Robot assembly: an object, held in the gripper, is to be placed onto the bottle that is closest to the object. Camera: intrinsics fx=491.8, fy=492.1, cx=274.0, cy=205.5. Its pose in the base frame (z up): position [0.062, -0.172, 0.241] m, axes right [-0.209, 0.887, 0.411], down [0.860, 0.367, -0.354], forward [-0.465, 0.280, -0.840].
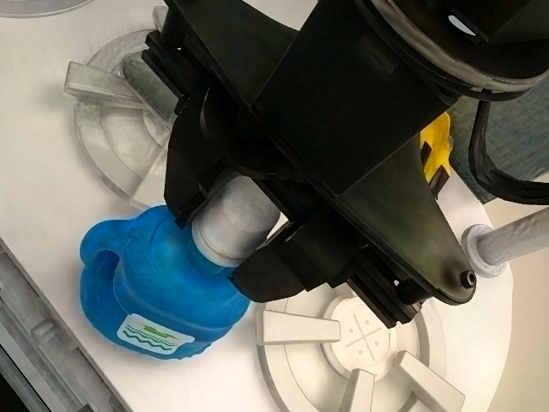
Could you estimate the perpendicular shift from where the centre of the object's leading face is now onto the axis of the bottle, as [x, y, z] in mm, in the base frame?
[4.2, -1.5, 0.0]

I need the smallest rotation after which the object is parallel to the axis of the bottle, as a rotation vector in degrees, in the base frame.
[-2, 3, 0]

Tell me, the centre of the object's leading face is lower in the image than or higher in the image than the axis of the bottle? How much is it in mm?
4 mm higher

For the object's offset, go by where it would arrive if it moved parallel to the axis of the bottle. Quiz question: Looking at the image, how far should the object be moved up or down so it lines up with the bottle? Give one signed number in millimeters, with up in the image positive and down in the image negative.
-4 mm

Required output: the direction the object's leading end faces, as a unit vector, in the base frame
[0.05, 0.04, -1.00]

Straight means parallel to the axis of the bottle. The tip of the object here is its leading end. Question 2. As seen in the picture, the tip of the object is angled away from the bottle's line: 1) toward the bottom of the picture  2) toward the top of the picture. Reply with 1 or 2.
1

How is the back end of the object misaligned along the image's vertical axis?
Tilted up

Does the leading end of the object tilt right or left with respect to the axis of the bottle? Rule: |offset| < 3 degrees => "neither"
neither

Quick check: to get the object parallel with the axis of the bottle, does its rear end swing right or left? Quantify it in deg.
2 degrees right

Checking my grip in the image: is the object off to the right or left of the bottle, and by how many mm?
Right, 2 mm

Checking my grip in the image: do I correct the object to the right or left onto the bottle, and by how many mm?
Left, 2 mm

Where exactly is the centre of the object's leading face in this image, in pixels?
[227, 232]

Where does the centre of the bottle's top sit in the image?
[218, 243]

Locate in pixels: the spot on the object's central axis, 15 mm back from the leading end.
[242, 214]

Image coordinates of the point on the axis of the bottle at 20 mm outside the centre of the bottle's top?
[239, 223]

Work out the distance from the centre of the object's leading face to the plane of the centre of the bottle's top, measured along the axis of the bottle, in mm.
2

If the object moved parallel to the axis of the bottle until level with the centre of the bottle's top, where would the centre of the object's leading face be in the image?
[226, 233]
